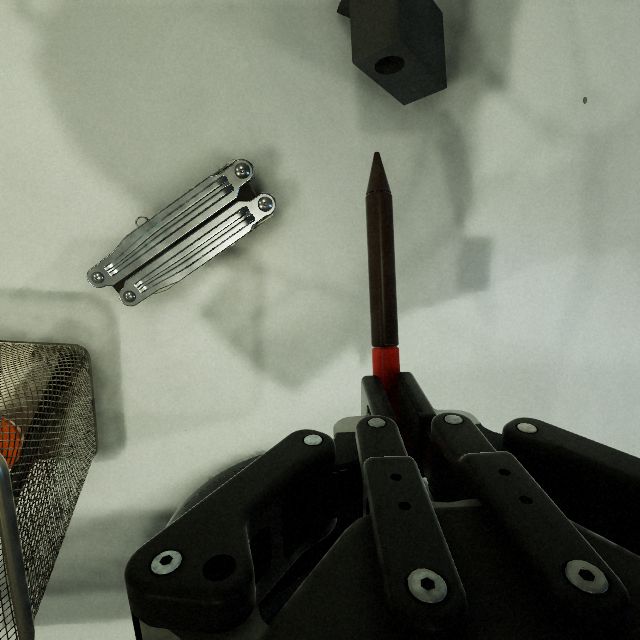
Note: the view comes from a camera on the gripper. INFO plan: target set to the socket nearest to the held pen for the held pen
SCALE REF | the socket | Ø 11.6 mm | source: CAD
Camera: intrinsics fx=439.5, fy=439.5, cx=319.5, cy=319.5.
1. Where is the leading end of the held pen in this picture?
(376, 152)
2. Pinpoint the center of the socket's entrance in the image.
(389, 65)
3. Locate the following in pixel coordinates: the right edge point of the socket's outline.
(404, 63)
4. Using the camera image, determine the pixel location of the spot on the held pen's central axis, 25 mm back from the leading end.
(379, 217)
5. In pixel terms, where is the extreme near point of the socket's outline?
(389, 56)
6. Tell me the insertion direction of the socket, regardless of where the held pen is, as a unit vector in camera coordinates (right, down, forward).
[-0.04, -1.00, 0.04]
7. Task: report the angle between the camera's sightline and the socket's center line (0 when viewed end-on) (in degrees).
58
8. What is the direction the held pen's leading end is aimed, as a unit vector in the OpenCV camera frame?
[-0.04, -1.00, 0.02]
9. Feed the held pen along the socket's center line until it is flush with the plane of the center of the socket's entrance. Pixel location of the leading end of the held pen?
(372, 66)
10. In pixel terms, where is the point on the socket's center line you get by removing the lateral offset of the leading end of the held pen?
(394, 151)
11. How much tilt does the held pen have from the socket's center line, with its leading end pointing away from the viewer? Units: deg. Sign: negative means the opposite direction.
-1
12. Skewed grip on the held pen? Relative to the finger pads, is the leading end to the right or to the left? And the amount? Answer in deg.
0°
